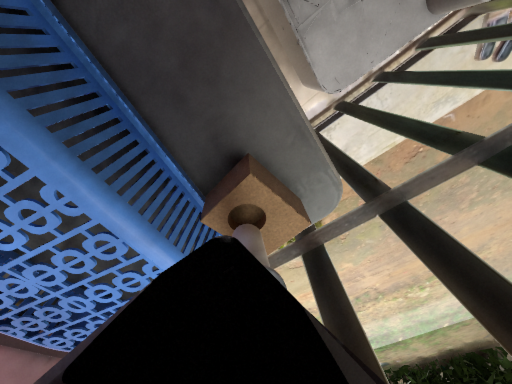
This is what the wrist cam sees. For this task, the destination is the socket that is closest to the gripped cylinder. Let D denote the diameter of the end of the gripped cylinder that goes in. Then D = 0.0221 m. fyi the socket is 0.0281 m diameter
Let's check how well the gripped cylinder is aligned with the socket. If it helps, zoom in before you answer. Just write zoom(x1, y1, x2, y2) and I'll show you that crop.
zoom(210, 170, 320, 280)
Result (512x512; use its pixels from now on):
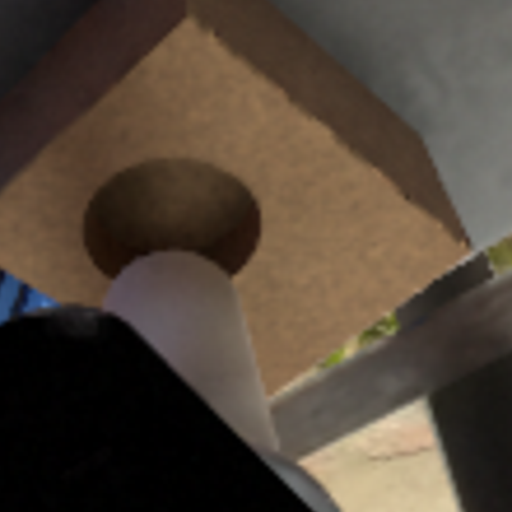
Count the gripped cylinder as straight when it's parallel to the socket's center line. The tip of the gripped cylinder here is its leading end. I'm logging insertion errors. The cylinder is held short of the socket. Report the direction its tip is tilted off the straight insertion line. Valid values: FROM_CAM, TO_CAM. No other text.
FROM_CAM
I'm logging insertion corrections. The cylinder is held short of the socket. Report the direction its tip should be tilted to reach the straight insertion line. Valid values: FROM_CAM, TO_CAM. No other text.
TO_CAM
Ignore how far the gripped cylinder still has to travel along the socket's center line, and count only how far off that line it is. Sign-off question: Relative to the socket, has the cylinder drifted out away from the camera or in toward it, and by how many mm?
Out away from the camera, 12.5 mm
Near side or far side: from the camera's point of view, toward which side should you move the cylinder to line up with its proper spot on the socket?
Near side
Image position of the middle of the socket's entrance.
[172, 230]
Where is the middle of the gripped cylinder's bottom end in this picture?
[172, 316]
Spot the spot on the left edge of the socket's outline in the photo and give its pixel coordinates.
[81, 235]
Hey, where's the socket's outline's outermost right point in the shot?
[262, 226]
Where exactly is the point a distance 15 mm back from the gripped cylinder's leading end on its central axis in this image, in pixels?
[174, 356]
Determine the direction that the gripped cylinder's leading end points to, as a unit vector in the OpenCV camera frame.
[-0.06, -0.14, 0.99]
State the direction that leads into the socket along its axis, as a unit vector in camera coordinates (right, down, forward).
[-0.07, -0.53, 0.84]
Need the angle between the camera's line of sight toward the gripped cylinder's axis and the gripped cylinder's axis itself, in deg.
22°
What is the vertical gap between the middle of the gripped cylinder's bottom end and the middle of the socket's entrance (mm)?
6.0 mm
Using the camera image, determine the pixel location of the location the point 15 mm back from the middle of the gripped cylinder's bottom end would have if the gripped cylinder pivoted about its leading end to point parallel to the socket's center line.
[175, 393]
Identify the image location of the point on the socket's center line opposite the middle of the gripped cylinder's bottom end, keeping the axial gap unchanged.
[173, 257]
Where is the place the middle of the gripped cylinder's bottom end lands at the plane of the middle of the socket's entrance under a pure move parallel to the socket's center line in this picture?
[171, 289]
